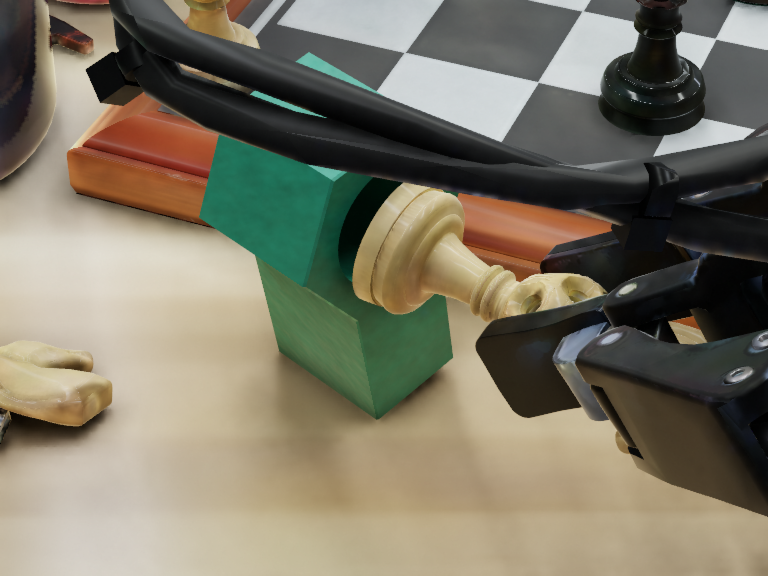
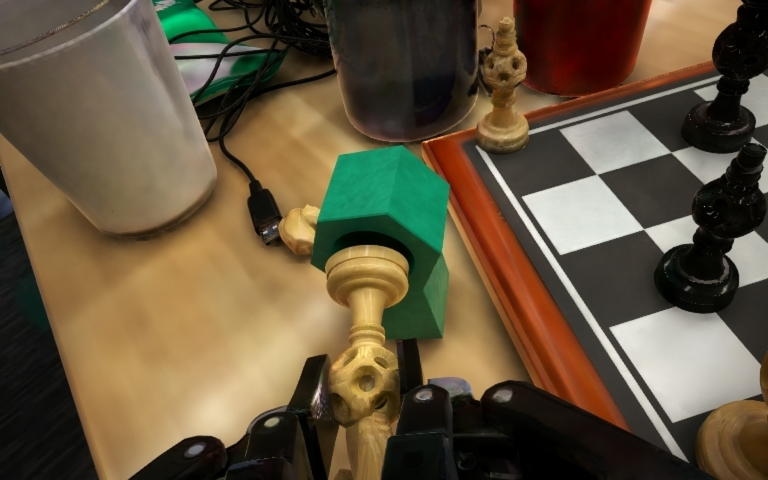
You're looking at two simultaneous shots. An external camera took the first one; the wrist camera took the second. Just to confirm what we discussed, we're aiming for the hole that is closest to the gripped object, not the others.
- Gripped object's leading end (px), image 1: (393, 238)
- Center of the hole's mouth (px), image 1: (388, 222)
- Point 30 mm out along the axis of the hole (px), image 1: (484, 282)
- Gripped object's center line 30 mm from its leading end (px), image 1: (503, 298)
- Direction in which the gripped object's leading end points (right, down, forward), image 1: [-0.81, -0.45, 0.38]
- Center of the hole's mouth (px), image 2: (372, 259)
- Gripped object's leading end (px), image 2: (367, 268)
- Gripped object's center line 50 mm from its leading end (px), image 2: (369, 402)
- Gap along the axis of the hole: 3.3 mm
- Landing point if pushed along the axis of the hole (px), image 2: (368, 262)
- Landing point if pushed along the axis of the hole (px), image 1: (382, 231)

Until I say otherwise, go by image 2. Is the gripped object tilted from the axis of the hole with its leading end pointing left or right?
Left

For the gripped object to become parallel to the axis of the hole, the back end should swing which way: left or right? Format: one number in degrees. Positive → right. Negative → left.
-12

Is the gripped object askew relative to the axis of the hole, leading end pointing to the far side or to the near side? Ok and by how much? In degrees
Near side, 3°

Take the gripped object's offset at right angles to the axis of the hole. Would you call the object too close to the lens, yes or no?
No

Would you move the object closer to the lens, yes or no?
Yes

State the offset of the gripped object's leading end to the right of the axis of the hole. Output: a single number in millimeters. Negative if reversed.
-1.3
